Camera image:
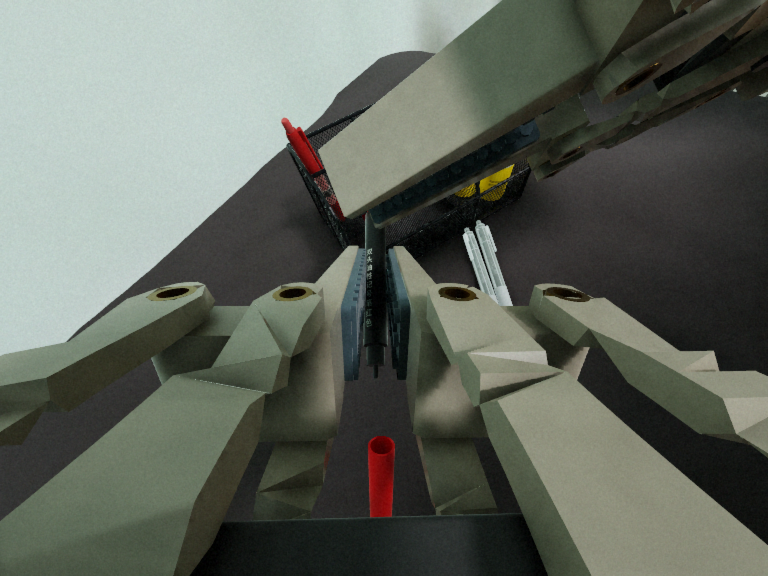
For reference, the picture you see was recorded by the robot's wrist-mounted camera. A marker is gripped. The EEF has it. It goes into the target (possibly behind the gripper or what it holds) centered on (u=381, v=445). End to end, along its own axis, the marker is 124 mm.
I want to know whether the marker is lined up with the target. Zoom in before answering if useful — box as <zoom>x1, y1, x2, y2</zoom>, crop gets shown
<zoom>240, 260, 450, 470</zoom>
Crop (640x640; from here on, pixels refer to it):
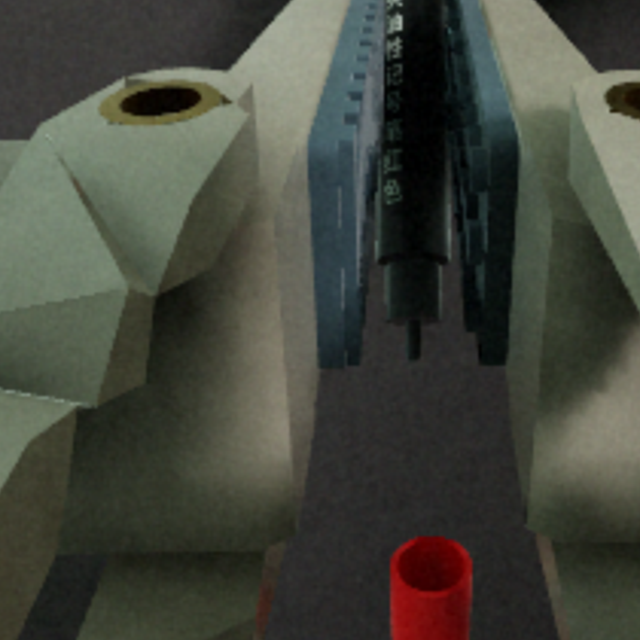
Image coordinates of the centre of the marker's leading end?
[413, 362]
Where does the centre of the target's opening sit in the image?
[431, 565]
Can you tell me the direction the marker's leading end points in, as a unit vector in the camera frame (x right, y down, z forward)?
[0.02, 0.89, -0.46]
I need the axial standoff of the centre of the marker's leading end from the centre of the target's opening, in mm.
23.7 mm
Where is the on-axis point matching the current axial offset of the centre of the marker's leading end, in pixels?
[432, 370]
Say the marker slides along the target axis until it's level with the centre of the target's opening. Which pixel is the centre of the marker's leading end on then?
[412, 553]
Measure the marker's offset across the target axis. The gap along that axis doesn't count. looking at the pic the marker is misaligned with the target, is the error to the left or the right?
to the left
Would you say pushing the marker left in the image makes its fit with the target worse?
Yes
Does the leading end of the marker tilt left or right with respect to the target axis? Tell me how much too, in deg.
right, 0.8°
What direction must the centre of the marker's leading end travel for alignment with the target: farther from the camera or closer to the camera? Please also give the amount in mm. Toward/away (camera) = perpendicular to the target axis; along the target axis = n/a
closer, 1.9 mm
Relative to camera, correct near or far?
Near
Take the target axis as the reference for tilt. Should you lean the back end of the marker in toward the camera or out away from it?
toward
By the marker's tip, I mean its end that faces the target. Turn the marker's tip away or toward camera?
away
